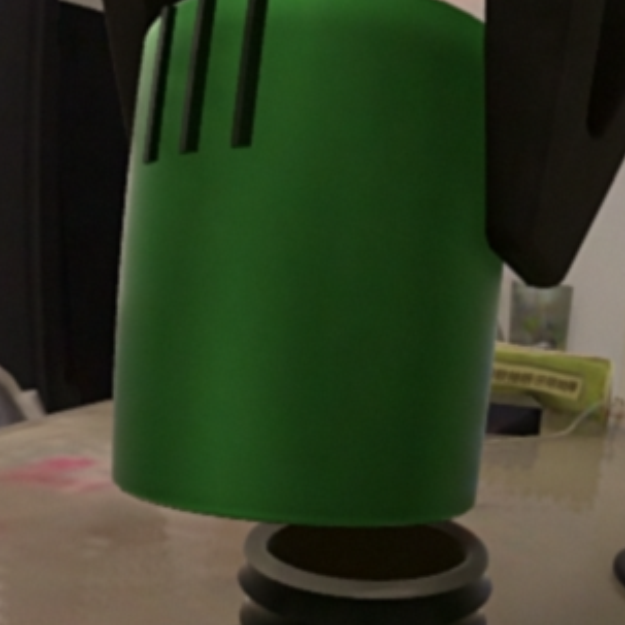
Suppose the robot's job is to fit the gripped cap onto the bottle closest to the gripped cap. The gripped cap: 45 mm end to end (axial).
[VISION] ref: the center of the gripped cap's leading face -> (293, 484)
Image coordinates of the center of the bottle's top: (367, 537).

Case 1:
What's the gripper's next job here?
Tilt the gripped cap's top 3 degrees to the left and 6 degrees toward the viewer, pivoting on its bottom. Shift the gripped cap 7.6 mm to the right and 1.6 mm toward the viewer. Then guide it straight on.

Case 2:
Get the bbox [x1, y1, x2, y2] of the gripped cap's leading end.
[111, 456, 474, 529]

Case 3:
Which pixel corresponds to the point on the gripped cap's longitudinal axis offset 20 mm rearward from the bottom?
(310, 286)

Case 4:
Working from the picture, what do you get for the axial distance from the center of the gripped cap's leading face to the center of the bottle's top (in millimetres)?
5.0

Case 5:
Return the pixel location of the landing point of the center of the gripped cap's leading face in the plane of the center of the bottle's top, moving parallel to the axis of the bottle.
(293, 530)

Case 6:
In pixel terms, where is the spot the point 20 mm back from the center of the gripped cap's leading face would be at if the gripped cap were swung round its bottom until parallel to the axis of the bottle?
(296, 285)

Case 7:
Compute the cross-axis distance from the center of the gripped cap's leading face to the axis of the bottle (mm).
7.7
